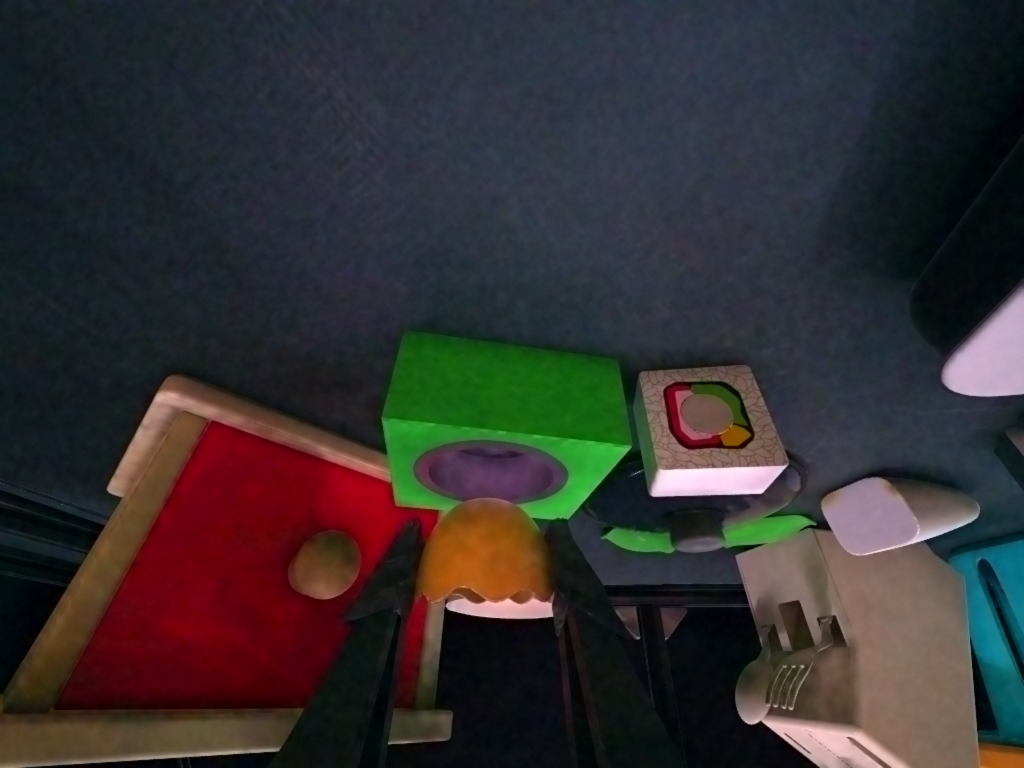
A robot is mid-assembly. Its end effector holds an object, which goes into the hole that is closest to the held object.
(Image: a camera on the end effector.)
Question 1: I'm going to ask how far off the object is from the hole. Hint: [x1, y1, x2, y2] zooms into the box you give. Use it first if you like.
[390, 430, 650, 690]
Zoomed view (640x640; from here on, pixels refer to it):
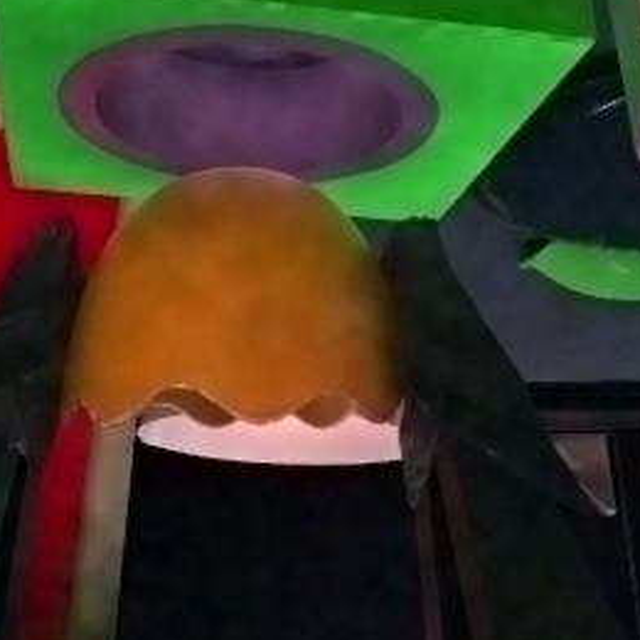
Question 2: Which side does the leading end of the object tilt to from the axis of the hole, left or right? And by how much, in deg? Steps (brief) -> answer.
Leading end at (242, 171)
30 mm back along its center line: (232, 417)
If it were straight, that would be at (226, 414)
The difference has a component of 5.9 px right
At about 8.22 px/mm, that's 5.9 / 8.22 = 0.7 mm
Its back end leans asin(0.7 / 30) = 1° that way, so its leading end points left
=> left, 1°
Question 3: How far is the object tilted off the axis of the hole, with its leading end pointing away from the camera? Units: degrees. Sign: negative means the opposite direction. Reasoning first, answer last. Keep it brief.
If it were straight, the object would be seen about 69° from end-on
It's seen about 77° from end-on
Its back end leans 77 - 69 = 8° farther from the camera, so its leading end points closer to the camera
=> -8
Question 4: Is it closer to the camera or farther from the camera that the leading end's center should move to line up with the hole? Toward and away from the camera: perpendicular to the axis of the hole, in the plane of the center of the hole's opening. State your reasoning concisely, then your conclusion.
Leading end at (242, 171), hole at (248, 117)
Gap along the axis ≈ 6.8 mm
Pushed straight in, it lands at (245, 124)
Its miss has a component of 8.0 px farther from the camera
Scale that way ≈ 2.89 px/mm
Offset = 8.0 / 2.89 = 2.8 mm
=> closer
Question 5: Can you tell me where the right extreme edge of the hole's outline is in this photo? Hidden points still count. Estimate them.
(400, 125)
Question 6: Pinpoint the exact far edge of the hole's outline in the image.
(244, 173)
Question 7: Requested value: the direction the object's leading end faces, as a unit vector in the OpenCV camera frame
[0.01, -0.87, 0.49]
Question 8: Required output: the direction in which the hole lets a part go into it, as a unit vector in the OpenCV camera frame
[0.03, -0.80, 0.60]
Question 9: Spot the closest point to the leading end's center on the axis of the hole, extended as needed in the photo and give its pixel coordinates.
(245, 164)
